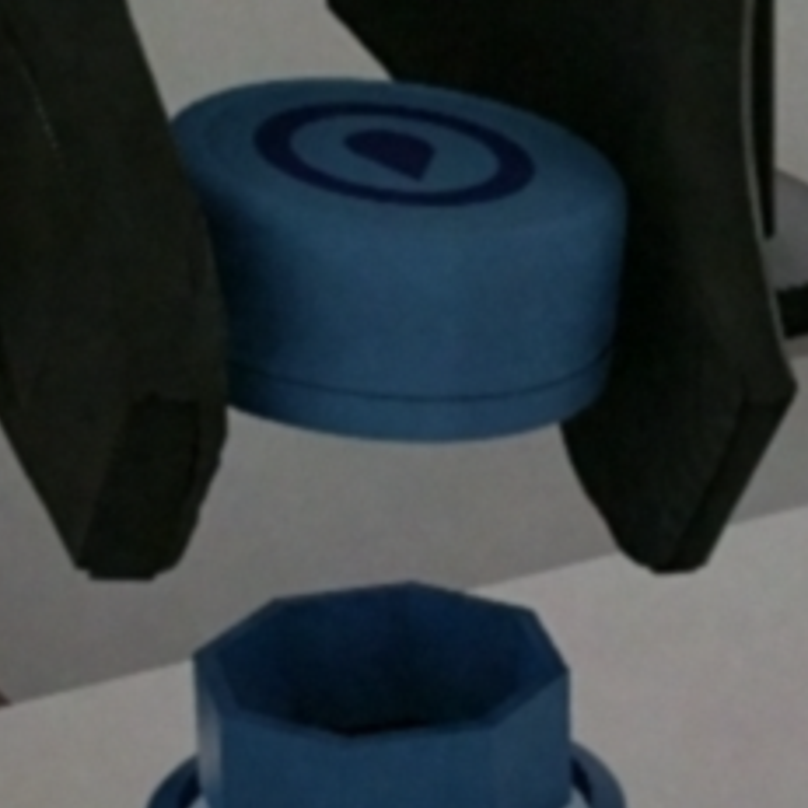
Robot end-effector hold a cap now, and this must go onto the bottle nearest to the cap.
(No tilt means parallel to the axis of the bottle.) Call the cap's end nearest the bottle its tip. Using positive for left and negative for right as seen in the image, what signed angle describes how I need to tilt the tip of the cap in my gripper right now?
-8°
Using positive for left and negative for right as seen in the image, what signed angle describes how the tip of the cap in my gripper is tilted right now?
8°
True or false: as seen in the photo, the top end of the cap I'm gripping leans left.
False
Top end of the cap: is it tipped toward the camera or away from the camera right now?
toward
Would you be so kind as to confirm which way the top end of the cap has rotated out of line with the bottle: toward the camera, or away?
Toward
